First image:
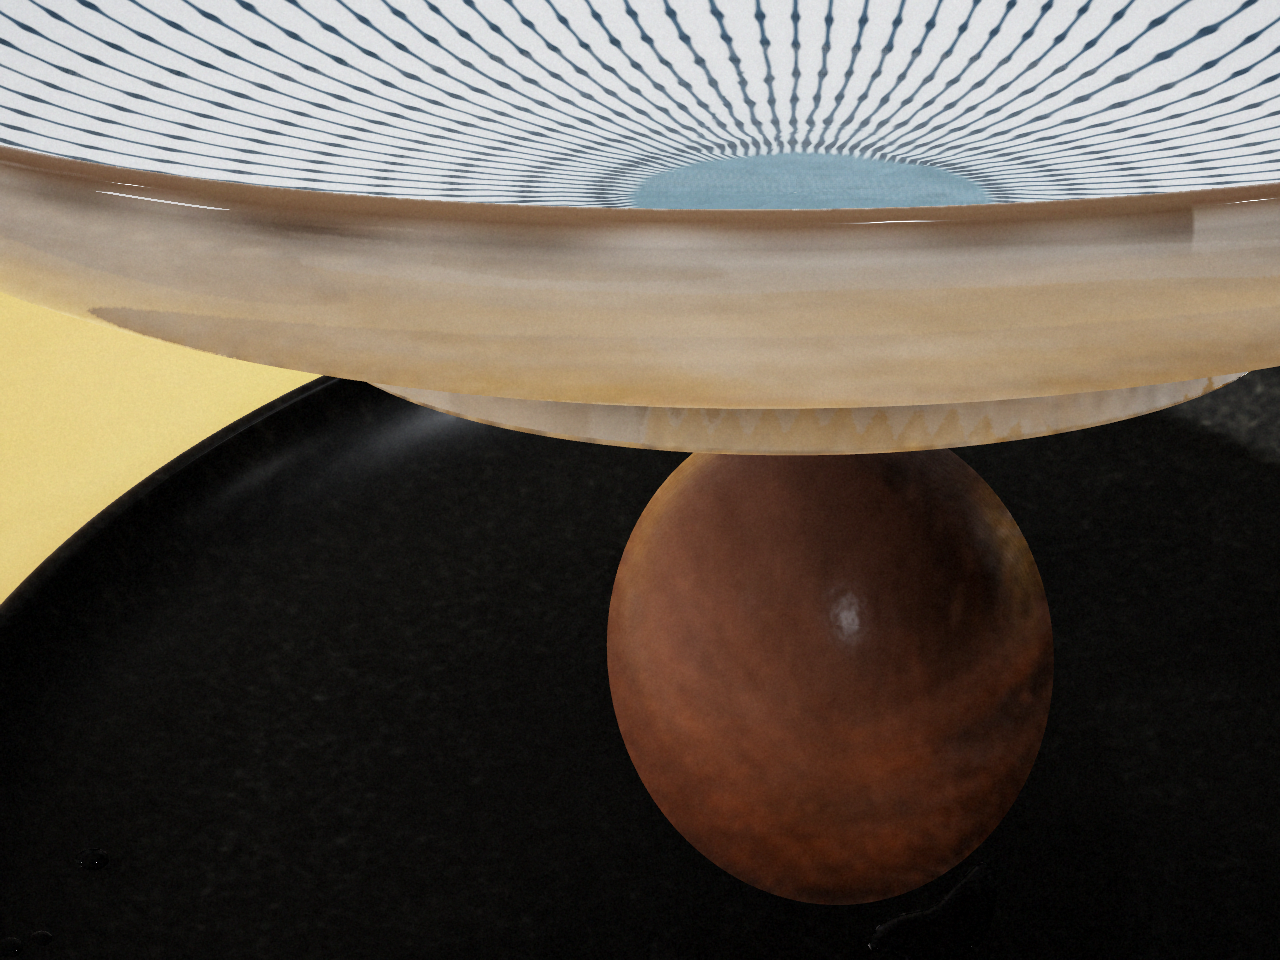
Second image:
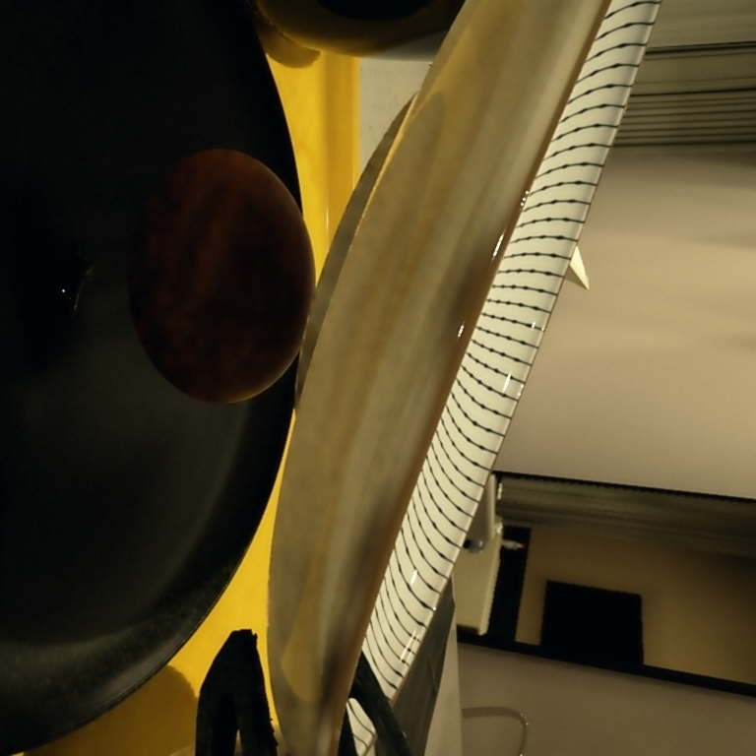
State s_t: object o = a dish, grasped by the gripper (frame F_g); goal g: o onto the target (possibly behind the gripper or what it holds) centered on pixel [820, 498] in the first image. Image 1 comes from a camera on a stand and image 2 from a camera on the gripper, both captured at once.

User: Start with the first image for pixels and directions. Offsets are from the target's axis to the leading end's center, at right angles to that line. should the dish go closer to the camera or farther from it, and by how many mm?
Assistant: closer to the camera, 1.5 mm
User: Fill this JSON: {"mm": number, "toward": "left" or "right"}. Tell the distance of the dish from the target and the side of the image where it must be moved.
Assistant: {"mm": 1.5, "toward": "right"}
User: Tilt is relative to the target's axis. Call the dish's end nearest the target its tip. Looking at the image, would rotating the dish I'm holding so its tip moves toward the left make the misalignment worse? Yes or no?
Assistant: Yes
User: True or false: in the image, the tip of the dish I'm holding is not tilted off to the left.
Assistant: False
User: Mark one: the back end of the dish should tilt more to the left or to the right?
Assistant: left
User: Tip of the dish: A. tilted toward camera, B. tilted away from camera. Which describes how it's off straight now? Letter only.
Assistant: A
